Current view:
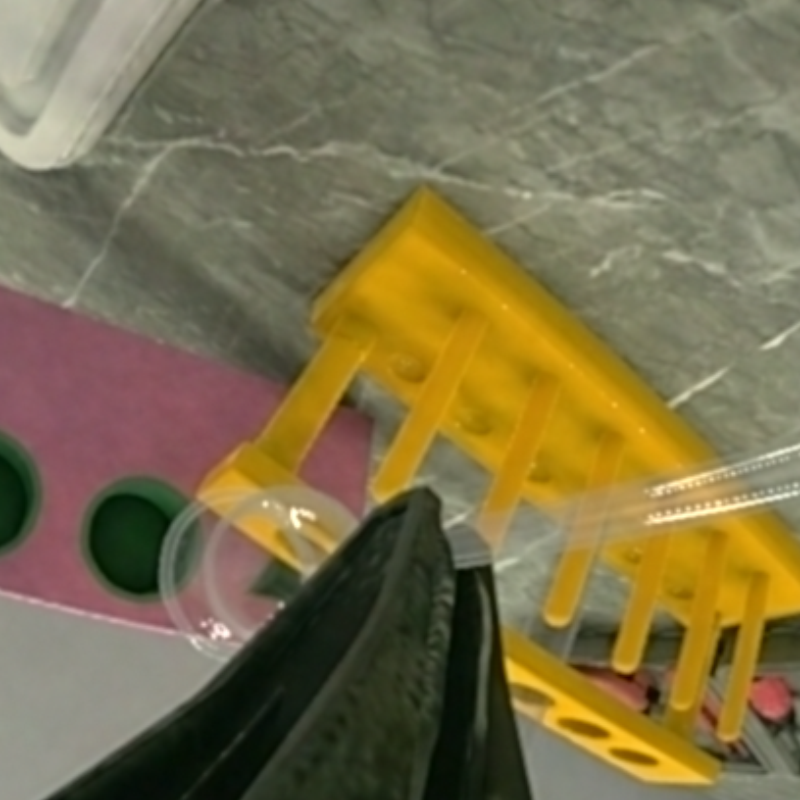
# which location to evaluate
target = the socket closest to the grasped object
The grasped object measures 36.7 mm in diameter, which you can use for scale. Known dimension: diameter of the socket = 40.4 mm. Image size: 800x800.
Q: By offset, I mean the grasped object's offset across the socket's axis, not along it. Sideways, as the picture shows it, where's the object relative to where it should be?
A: Too far left

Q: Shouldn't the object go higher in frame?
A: Yes

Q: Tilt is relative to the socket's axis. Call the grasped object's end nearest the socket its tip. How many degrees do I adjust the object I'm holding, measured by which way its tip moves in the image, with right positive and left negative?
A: 7°

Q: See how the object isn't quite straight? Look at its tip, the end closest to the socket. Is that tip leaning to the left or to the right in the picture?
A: Left
